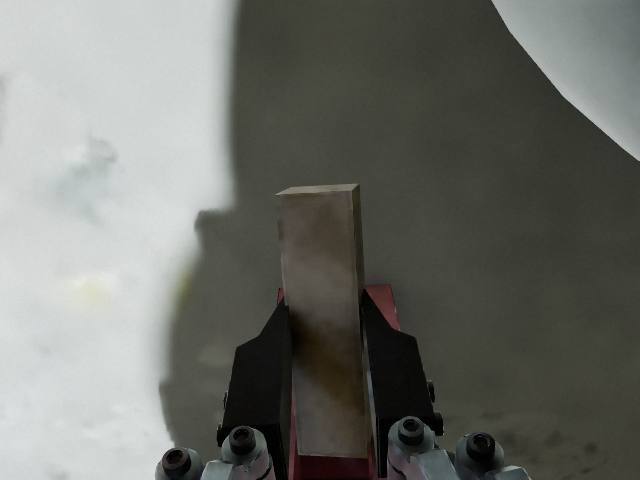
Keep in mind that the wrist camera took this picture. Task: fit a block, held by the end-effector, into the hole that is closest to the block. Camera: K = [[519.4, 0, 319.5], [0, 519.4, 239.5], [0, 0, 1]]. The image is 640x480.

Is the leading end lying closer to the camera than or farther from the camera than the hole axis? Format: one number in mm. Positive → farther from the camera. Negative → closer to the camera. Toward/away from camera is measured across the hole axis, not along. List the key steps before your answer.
Leading end at (337, 439), hole at (332, 450)
Gap along the axis ≈ 4.4 mm
Pushed straight in, it lands at (337, 448)
Its miss has a component of 1.6 px farther from the camera
Scale that way ≈ 2.47 px/mm
Offset = 1.6 / 2.47 = 0.6 mm
Final answer: 0.6
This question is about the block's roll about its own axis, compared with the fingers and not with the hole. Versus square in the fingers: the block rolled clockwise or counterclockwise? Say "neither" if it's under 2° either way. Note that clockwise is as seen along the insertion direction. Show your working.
Across its leading end, its midline runs from (304, 438) to (370, 441)
Square in the fingers, that would run from (303, 441) to (370, 437)
So it's rolled about 10° clockwise
Final answer: Clockwise
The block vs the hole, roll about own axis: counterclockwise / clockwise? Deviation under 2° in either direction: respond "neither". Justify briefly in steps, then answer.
Across its leading end, its midline runs from (304, 438) to (370, 441)
Matched to the hole, that would run from (303, 441) to (370, 438)
So it's rolled about 9° clockwise
Final answer: Clockwise
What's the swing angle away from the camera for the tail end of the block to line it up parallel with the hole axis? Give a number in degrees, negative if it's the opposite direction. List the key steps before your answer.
If it were straight, the block would be seen about 41° from end-on
It's seen about 57° from end-on
Its tail end leans 57 - 41 = 16° farther from the camera, so its leading end points closer to the camera
Final answer: -16
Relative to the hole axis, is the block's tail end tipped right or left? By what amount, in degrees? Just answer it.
Left, 1°
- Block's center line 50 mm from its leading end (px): (326, 296)
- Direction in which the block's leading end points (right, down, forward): [0.07, 0.98, 0.20]
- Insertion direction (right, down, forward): [0.05, 0.88, 0.48]
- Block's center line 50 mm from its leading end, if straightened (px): (331, 318)
